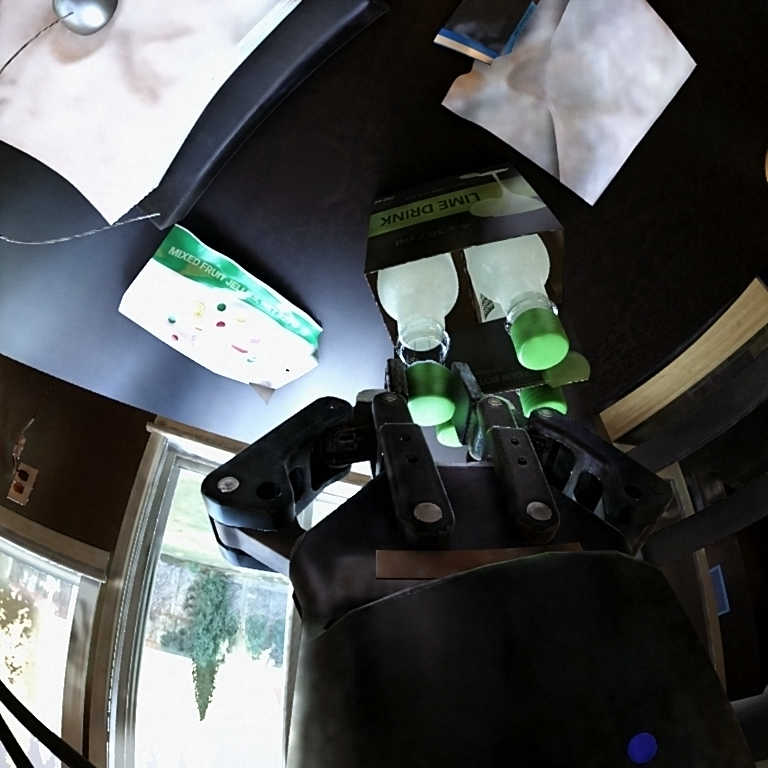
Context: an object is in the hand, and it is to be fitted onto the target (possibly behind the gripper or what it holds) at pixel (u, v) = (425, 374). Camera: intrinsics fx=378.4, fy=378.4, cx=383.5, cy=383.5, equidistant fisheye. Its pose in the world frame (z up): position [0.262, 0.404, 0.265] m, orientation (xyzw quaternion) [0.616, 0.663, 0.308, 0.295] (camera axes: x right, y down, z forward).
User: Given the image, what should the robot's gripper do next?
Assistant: Move the object 2.5 mm away from the camera. Then guide it straight on.
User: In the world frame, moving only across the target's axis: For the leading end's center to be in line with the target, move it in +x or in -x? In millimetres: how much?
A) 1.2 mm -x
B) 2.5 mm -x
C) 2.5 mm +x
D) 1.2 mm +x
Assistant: C
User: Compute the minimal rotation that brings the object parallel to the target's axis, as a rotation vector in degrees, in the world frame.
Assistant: [0, -2, 0]
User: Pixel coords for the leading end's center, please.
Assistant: [426, 379]
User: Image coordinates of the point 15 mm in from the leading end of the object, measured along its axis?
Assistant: [427, 406]
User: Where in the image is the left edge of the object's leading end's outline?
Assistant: [398, 381]
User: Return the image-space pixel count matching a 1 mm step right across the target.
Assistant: 2.1
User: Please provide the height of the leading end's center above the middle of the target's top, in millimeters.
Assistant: 5.4 mm
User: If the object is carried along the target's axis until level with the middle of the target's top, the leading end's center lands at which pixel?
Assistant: [425, 370]
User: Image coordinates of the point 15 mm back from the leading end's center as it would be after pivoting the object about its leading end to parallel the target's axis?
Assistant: [428, 406]
